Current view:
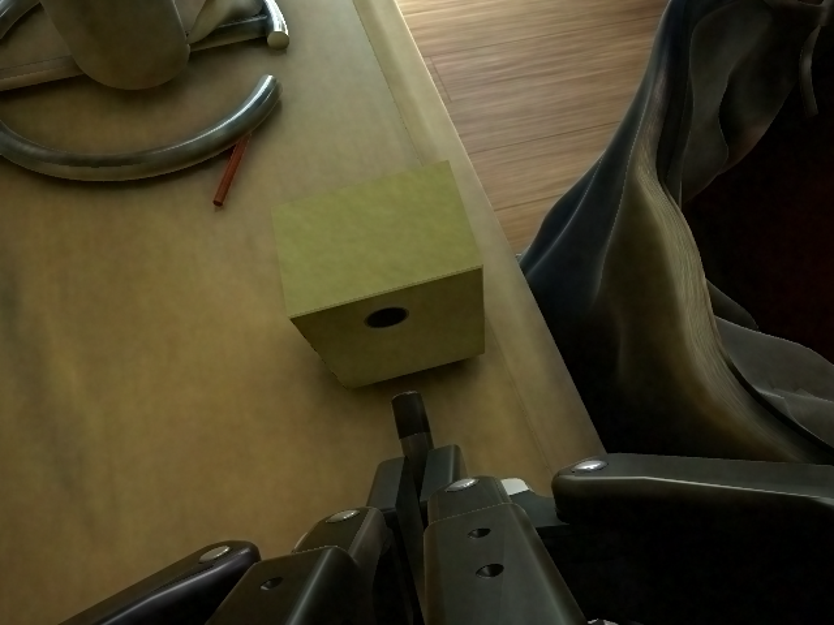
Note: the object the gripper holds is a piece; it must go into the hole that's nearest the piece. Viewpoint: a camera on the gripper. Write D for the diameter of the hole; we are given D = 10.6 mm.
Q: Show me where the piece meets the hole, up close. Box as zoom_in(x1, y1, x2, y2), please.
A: zoom_in(220, 270, 490, 540)
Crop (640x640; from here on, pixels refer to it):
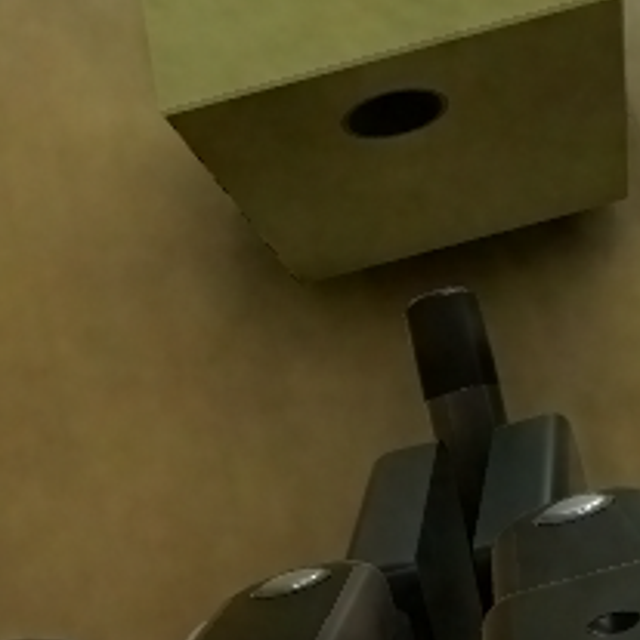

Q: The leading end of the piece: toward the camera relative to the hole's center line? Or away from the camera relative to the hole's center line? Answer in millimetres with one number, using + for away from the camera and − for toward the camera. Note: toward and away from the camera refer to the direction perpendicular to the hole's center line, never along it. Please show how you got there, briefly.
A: Leading end at [439, 295], hole at [395, 114]
Gap along the axis ≈ 21.1 mm
Pushed straight in, it lands at [396, 115]
Its miss has a component of 1.6 px away from the camera
Scale that way ≈ 3.84 px/mm
Offset = 1.6 / 3.84 = 0.4 mm
=> +0.4

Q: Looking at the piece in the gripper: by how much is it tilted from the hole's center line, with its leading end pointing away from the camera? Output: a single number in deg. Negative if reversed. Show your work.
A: Leading end at [439, 295]
10 mm back along its center line: [461, 391]
If it were straight, that would be at [461, 389]
The difference has a component of 2.4 px away from the camera
At about 2.32 px/mm, that's 2.4 / 2.32 = 1.0 mm
Its back end leans asin(1.0 / 10) = 6° that way, so its leading end points toward the camera
=> -6

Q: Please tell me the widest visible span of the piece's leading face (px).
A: 77 px

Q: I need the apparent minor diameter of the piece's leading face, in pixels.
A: 15 px

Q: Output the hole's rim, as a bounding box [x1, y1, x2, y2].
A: [347, 90, 442, 136]

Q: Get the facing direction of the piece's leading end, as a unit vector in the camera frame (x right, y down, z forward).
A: [-0.24, -0.92, 0.32]

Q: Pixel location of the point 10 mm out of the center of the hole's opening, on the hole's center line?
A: [414, 197]

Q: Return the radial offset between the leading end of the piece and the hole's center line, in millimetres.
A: 0.4 mm
